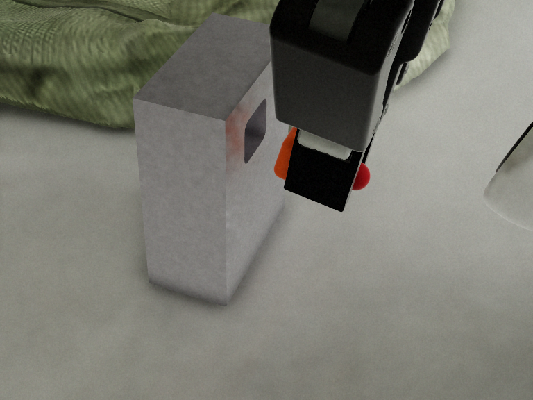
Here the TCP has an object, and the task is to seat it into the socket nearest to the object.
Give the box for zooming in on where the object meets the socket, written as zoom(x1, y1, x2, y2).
zoom(170, 60, 380, 270)
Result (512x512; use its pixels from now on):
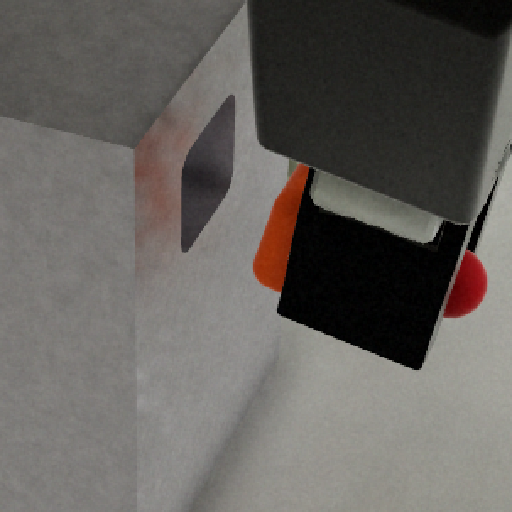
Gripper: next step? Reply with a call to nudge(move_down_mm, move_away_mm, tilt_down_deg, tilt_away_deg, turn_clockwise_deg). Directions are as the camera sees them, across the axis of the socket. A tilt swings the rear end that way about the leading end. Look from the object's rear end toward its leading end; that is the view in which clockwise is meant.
nudge(-2.0, -2.0, -10, -9, -1)
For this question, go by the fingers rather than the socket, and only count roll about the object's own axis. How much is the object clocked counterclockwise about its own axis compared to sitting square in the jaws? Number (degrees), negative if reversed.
0
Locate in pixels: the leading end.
(280, 205)
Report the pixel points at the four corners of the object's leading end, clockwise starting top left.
(316, 129), (287, 211), (243, 281), (272, 198)
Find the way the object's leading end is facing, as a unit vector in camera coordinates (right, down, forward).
[-0.90, -0.42, 0.10]
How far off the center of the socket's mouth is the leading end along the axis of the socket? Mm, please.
10.6 mm
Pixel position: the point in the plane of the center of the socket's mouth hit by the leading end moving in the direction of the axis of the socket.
(209, 187)
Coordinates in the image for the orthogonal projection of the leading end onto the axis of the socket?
(279, 190)
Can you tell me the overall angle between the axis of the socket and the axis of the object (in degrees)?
13°
